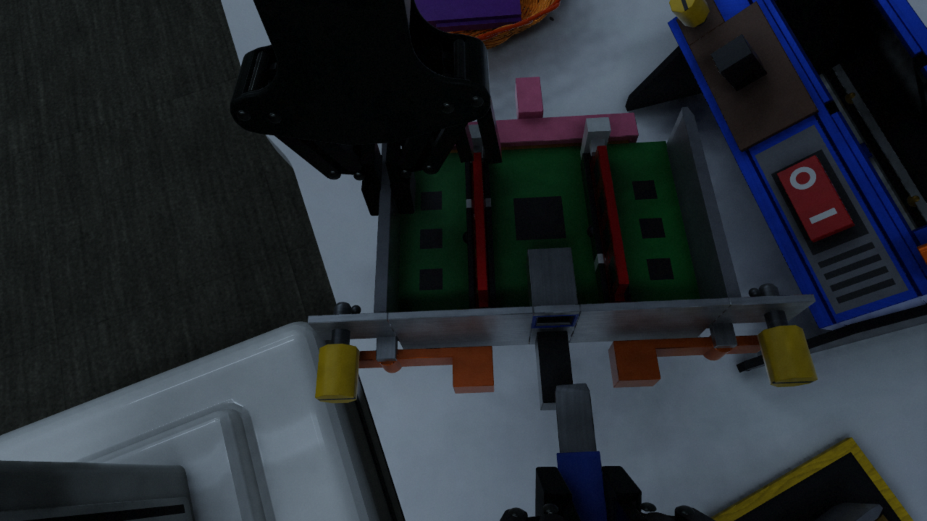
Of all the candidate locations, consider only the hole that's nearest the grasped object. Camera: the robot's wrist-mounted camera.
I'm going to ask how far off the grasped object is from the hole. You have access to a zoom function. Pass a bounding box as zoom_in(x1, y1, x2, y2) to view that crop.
zoom_in(450, 201, 770, 521)
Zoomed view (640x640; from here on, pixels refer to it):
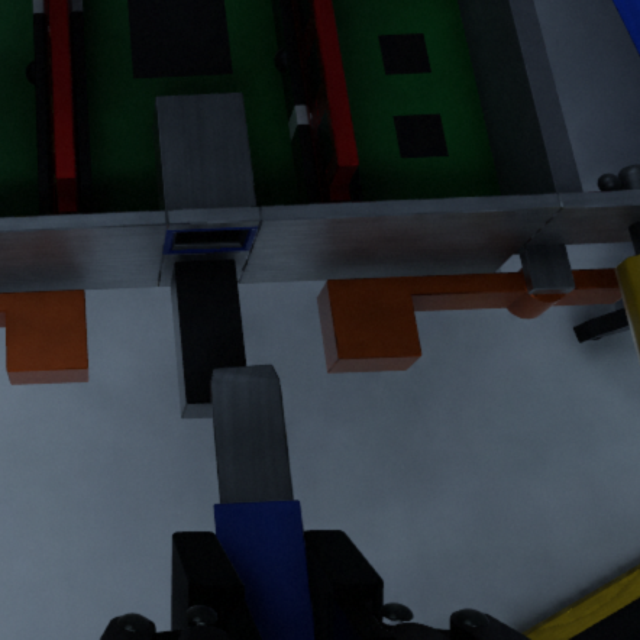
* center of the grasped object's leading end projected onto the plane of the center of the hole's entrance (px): [230, 236]
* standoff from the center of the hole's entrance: 25.3 mm
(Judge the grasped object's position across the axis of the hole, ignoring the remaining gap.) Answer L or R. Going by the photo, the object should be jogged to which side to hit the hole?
L
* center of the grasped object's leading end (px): [244, 370]
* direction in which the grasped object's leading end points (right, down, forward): [-0.01, -0.90, 0.45]
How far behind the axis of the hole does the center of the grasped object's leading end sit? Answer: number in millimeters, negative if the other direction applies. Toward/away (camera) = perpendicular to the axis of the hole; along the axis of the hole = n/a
-1.9
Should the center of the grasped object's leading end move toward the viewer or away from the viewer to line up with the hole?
away
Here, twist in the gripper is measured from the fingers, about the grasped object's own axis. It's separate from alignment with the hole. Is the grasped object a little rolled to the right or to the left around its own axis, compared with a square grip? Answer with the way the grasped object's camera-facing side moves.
left
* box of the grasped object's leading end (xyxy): [211, 362, 276, 377]
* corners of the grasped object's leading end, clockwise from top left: [211, 367], [274, 362], [276, 373], [215, 377]
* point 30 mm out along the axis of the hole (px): [224, 400]
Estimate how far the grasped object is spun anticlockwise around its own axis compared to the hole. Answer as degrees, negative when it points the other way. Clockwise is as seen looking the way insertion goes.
10
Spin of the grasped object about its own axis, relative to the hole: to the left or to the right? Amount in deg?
10° left
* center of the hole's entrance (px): [209, 241]
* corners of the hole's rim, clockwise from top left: [176, 233], [248, 230], [241, 248], [173, 251]
